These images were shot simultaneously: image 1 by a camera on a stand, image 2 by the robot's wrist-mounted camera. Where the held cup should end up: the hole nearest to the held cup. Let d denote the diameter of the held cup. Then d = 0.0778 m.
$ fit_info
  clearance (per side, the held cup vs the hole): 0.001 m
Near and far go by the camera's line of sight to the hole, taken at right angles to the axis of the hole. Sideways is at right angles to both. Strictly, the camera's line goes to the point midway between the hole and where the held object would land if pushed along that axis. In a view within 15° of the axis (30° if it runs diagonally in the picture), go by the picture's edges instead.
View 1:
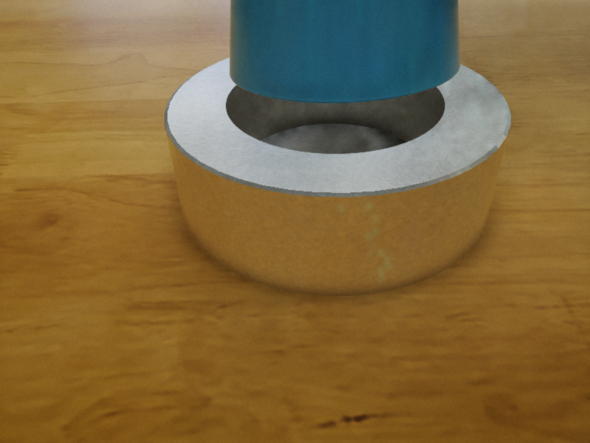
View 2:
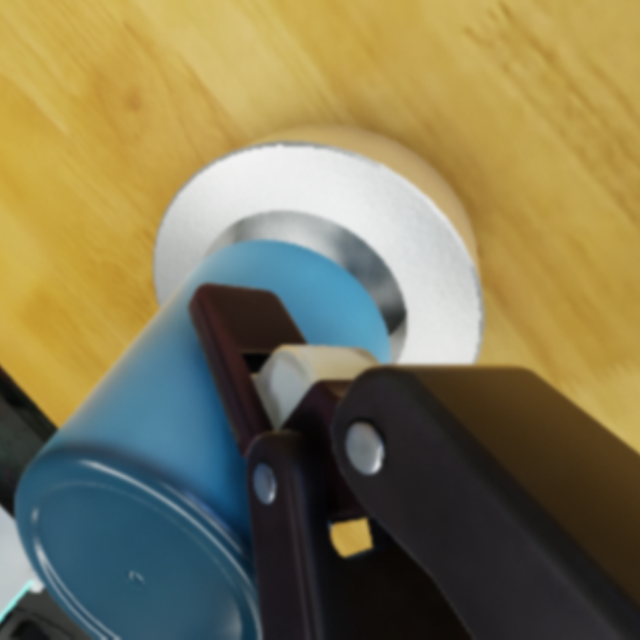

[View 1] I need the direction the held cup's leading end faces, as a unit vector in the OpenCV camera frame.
[0.06, 0.84, 0.53]

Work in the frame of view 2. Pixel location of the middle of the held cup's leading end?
[273, 346]

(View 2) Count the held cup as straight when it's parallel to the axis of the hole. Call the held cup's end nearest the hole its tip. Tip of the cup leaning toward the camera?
No

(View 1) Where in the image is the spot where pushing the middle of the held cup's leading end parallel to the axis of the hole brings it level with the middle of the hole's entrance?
[341, 103]

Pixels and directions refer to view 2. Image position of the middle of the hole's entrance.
[292, 314]

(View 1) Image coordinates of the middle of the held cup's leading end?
[342, 64]

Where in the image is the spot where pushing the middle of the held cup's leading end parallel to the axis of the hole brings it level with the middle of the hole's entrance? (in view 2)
[286, 324]

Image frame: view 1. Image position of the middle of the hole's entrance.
[333, 97]

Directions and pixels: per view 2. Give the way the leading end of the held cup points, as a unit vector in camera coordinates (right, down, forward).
[0.35, -0.33, 0.88]

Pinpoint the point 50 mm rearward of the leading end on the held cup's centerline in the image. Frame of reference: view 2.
[212, 448]

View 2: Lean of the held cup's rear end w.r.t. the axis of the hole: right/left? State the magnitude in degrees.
Right, 0.6°

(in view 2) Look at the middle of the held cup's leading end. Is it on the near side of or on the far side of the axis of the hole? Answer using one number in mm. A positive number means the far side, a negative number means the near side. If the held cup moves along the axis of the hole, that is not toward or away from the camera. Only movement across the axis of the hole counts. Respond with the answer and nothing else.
5.6

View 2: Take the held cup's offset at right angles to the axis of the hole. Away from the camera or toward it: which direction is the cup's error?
Away from the camera.

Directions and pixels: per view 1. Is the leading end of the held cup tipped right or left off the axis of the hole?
Right

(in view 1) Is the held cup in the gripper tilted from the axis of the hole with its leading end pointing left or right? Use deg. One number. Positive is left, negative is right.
-2.2
